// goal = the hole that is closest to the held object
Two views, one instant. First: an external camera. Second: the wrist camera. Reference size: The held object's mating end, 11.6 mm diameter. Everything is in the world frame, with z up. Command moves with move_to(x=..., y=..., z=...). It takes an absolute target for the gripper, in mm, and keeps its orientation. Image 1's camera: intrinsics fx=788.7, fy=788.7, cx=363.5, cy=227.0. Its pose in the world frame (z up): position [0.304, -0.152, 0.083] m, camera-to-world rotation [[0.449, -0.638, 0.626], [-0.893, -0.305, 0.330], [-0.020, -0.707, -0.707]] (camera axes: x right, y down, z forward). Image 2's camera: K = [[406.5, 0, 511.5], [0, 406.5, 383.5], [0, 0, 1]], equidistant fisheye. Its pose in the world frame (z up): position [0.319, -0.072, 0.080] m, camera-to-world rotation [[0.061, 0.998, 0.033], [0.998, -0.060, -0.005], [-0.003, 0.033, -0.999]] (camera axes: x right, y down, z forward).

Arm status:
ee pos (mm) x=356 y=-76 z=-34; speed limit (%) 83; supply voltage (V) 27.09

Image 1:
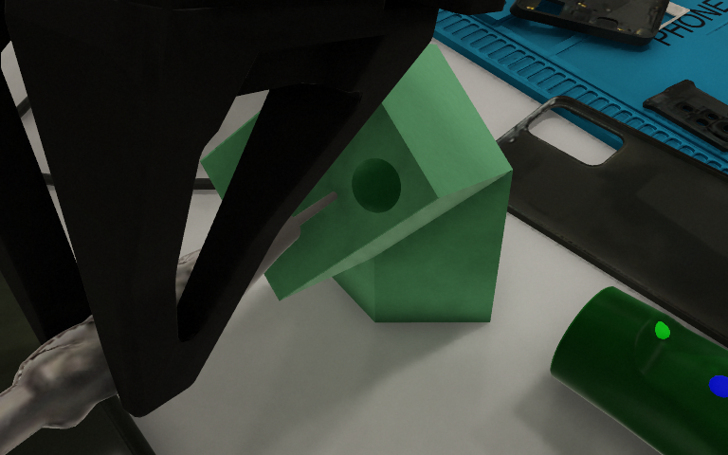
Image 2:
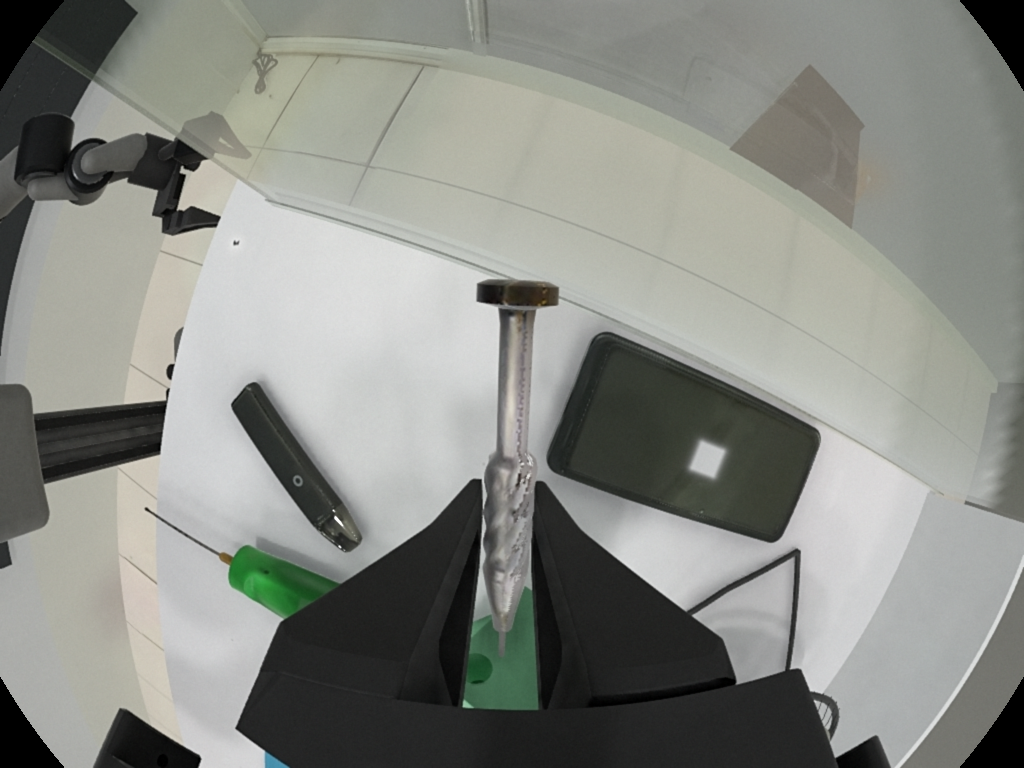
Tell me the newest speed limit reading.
83%
